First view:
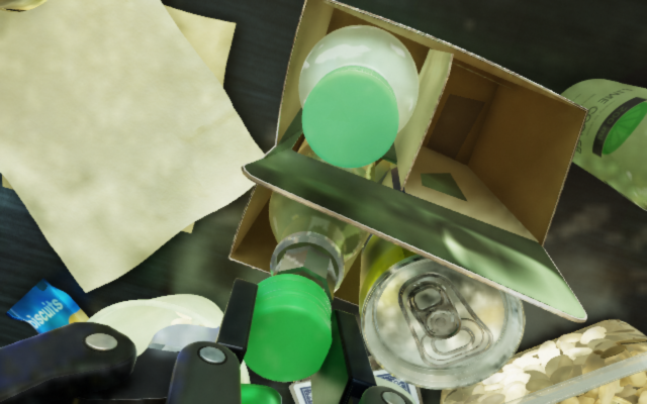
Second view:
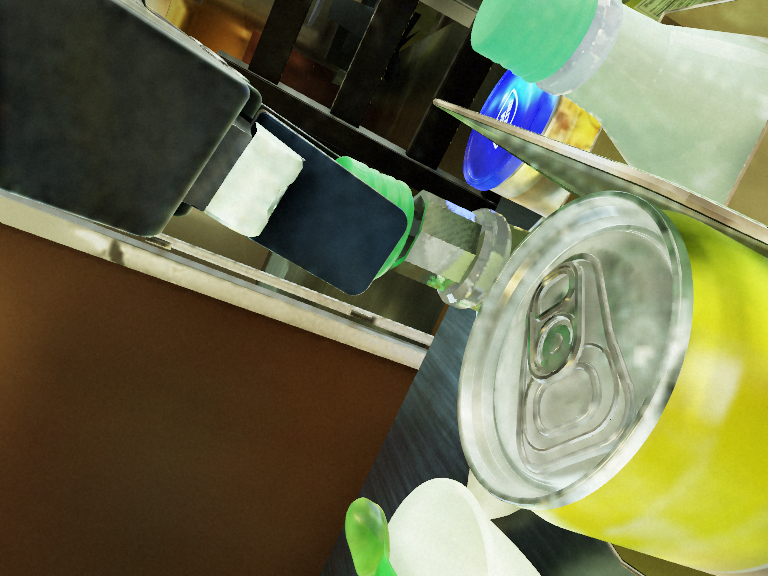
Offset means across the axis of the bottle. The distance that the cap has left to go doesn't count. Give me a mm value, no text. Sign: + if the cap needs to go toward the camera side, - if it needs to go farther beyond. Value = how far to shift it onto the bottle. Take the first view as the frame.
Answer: 3.1

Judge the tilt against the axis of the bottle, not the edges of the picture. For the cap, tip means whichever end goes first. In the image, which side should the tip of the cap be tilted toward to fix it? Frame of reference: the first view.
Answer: Right

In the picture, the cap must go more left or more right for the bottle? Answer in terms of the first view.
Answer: More right
